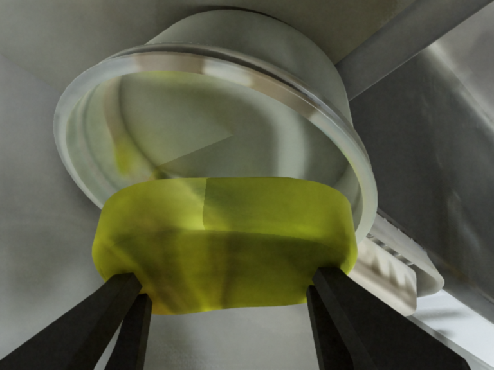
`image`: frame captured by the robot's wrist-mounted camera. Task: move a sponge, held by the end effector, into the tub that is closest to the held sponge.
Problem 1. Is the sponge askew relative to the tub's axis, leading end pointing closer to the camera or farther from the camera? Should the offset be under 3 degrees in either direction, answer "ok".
ok

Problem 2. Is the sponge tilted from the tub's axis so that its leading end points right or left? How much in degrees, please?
Left, 16 degrees

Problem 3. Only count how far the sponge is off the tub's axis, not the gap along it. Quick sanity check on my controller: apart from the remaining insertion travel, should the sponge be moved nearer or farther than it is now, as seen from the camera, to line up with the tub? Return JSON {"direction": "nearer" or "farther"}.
{"direction": "farther"}
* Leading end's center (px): (227,234)
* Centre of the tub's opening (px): (211,194)
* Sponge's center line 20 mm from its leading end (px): (228,286)
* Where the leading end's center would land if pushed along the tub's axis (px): (237,197)
